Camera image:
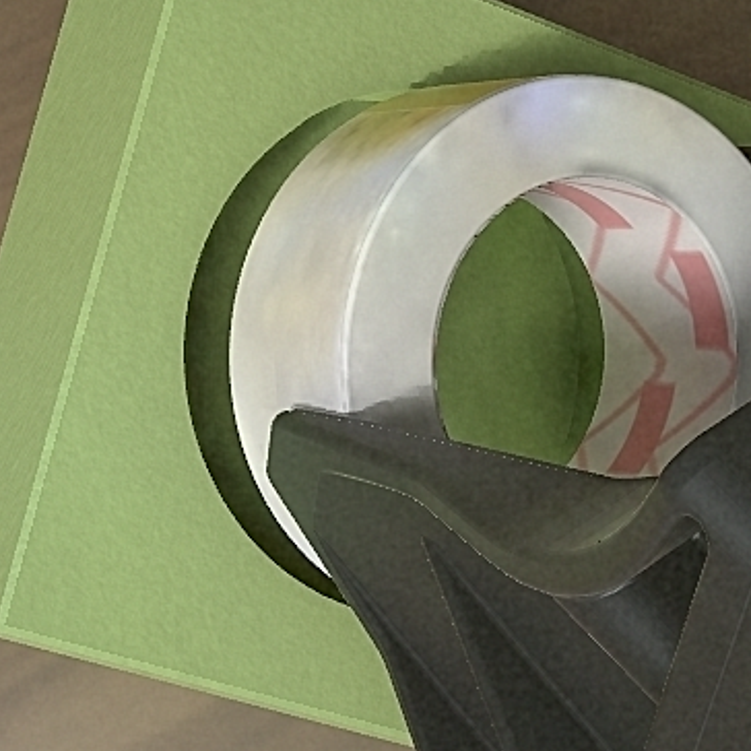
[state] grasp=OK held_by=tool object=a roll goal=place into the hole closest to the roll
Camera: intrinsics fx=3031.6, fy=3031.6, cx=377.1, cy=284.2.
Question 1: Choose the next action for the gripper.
Swing the roll's rear end 2 deg closer to the camera, pivoting on its leading end. Then push it straight in.

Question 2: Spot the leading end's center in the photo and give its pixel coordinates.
(463, 352)

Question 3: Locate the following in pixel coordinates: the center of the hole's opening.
(423, 352)

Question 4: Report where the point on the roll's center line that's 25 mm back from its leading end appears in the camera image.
(576, 357)

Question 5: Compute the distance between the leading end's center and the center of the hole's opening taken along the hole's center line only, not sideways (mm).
10 mm

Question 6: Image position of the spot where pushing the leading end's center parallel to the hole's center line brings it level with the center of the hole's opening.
(425, 352)

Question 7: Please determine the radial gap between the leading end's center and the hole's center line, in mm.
0 mm

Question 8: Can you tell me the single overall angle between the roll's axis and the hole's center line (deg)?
3 deg
